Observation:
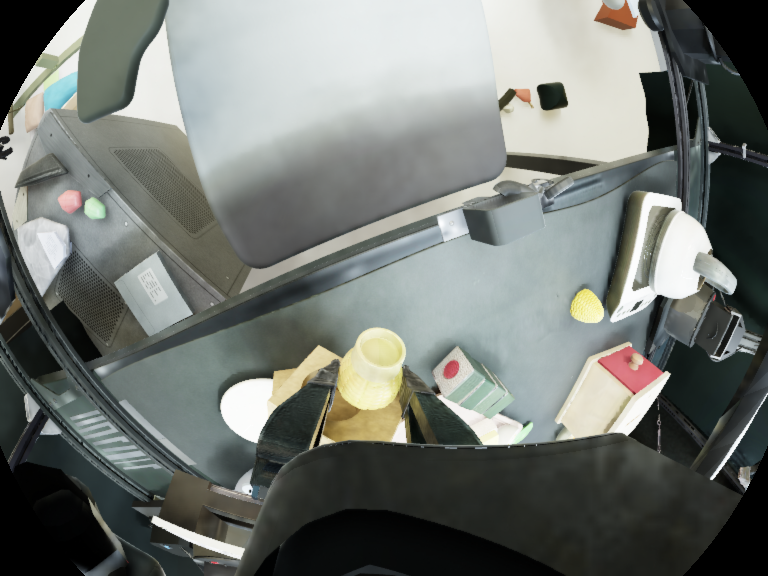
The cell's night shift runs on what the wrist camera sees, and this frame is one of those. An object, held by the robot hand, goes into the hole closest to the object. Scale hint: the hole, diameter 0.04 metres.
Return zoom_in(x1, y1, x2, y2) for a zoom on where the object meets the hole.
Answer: zoom_in(270, 280, 500, 510)
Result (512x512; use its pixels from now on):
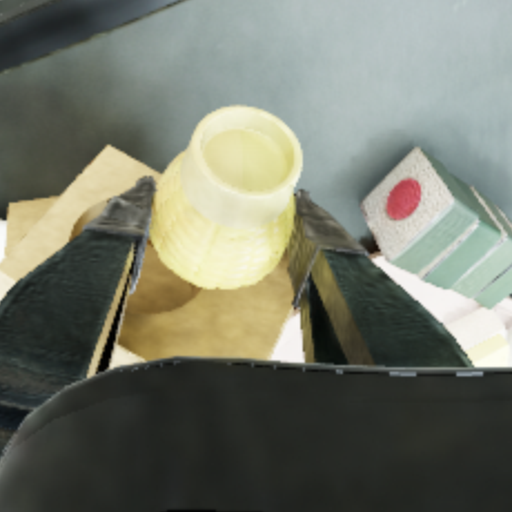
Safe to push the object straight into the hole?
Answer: No. Swing the object's back end 9 degrees away from the camera, pivoting on its leading end. Move the object 17.7 mm left and 8.5 mm towards the camera. Then push it straight in.
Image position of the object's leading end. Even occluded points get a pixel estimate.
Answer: [216, 228]
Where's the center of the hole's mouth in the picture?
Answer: [140, 251]
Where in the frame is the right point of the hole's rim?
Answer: [208, 275]
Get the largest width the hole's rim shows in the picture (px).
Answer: 144 px
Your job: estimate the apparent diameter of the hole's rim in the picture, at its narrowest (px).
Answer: 115 px
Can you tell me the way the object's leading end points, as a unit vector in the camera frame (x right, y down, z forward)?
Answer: [-0.23, 0.72, 0.66]
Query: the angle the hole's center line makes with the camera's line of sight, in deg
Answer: 34 degrees
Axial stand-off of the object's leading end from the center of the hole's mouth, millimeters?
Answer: 11.0 mm
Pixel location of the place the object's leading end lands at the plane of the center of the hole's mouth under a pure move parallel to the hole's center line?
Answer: [207, 249]
